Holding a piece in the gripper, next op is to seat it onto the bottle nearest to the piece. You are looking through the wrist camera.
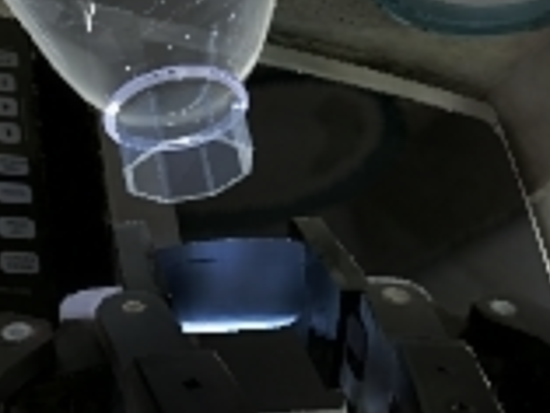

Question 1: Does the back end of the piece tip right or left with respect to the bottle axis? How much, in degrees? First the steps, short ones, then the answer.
Leading end at (224, 248)
10 mm back along its center line: (227, 297)
If it were straight, that would be at (232, 294)
The difference has a component of 6.1 px left
At about 4.92 px/mm, that's 6.1 / 4.92 = 1.2 mm
Its back end leans asin(1.2 / 10) = 7° that way, so its leading end points right
So: Left, 7°

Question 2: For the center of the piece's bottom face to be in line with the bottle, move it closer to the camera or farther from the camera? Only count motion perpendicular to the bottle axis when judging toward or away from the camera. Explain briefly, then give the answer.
Leading end at (224, 248), bottle at (189, 171)
Gap along the axis ≈ 13.0 mm
Pushed straight on, it lands at (212, 193)
Its miss has a component of 26.0 px farther from the camera
Scale that way ≈ 2.22 px/mm
Offset = 26.0 / 2.22 = 11.7 mm
So: Closer

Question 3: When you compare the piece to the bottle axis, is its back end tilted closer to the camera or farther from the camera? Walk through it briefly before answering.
If it were straight, the piece would be seen about 68° from end-on
It's seen about 83° from end-on
Its back end leans 83 - 68 = 15° farther from the camera, so its leading end points closer to the camera
So: Farther
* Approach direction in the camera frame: [-0.13, -0.93, 0.33]
